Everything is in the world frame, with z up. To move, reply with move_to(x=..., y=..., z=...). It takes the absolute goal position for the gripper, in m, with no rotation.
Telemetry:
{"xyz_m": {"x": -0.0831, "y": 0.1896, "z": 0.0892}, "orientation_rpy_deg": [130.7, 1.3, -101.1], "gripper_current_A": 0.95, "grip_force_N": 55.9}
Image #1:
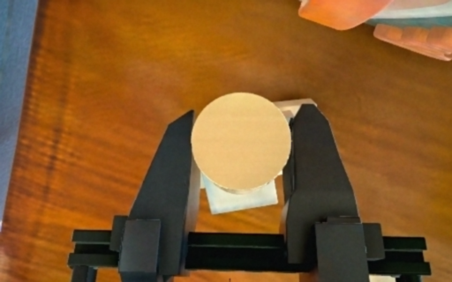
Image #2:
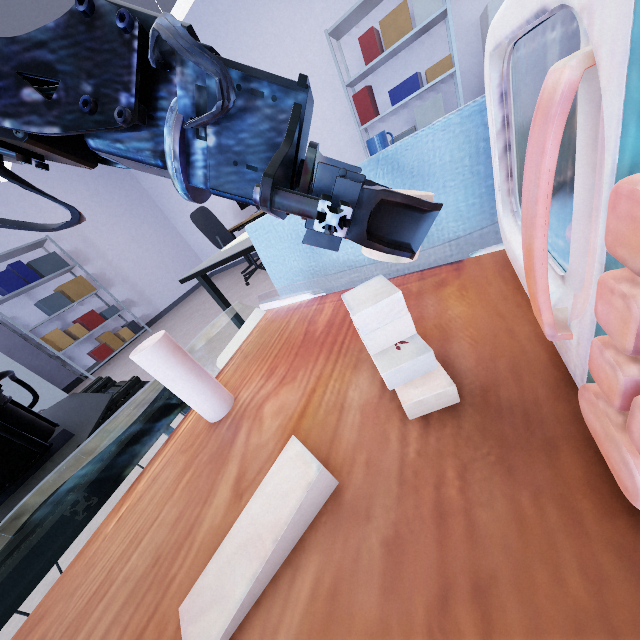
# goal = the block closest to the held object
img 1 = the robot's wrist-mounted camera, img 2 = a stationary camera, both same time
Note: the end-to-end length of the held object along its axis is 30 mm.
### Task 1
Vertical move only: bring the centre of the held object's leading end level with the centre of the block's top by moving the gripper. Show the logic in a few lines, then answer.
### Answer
Now at {"x": -0.0831, "y": 0.1896, "z": 0.0892}
Move by {"x": 0.0000, "y": 0.0000, "z": -0.0176}
x: -0.0831 + 0.0000 = -0.0831
y: 0.1896 + 0.0000 = 0.1896
z: 0.0892 - 0.0176 = 0.0716
Answer: move_to(x=-0.0831, y=0.1896, z=0.0716)
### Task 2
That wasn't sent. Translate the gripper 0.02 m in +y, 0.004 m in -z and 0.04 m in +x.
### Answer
move_to(x=-0.0431, y=0.2096, z=0.0852)
